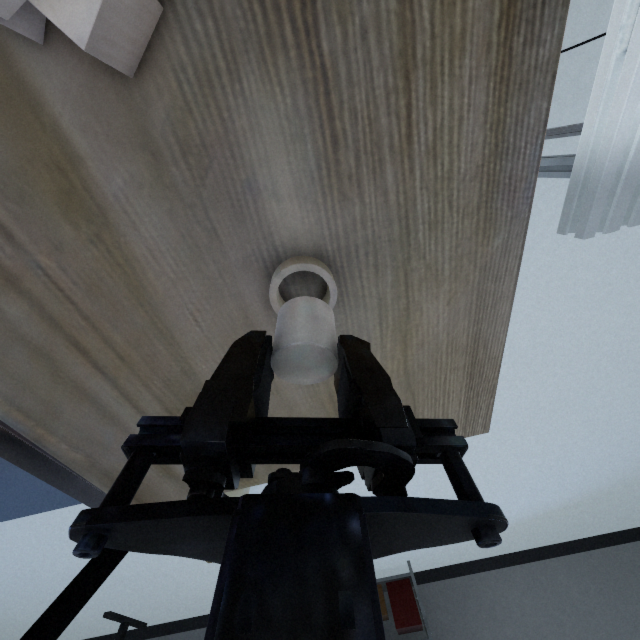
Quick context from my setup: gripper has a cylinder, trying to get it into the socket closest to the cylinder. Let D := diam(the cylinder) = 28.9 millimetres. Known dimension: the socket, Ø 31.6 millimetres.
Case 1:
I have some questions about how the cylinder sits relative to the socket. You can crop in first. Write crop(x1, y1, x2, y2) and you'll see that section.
crop(230, 240, 370, 380)
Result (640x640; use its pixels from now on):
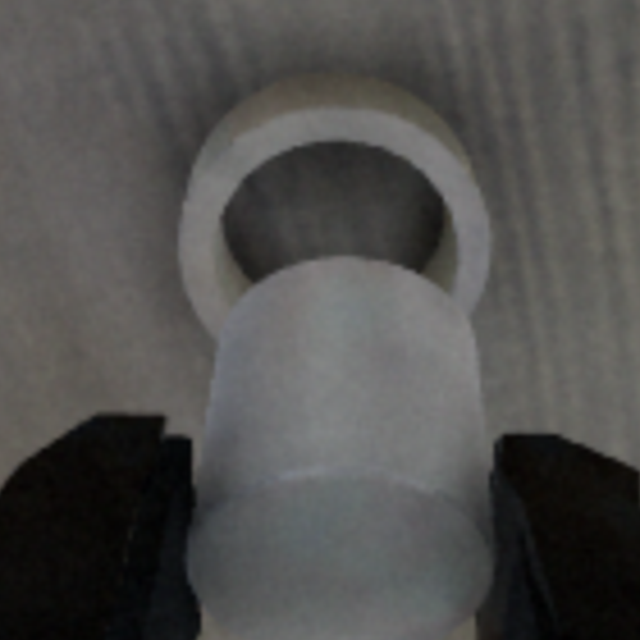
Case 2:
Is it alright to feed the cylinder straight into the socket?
No. Tilt the cylinder's back end 4° to the right and 11° nearer to the camera, pivoting on its leading end. Then slide it straight in.
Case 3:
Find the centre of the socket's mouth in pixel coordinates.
[337, 258]
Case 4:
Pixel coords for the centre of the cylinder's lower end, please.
[347, 359]
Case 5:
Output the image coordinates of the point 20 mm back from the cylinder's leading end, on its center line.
[344, 494]
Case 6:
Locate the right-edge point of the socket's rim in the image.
[458, 250]
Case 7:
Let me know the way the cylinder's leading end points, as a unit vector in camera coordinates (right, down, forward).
[-0.02, -0.67, 0.74]
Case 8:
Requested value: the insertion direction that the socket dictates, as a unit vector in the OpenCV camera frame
[-0.09, -0.51, 0.86]
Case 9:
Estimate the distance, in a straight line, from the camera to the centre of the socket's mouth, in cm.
15.0 cm
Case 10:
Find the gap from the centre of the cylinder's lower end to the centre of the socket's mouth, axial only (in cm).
2.53
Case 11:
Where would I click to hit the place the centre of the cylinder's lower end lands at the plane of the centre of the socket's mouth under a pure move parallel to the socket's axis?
[340, 262]
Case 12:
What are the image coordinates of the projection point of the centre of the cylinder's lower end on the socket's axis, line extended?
[344, 356]
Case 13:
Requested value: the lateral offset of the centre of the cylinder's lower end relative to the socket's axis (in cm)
0.06
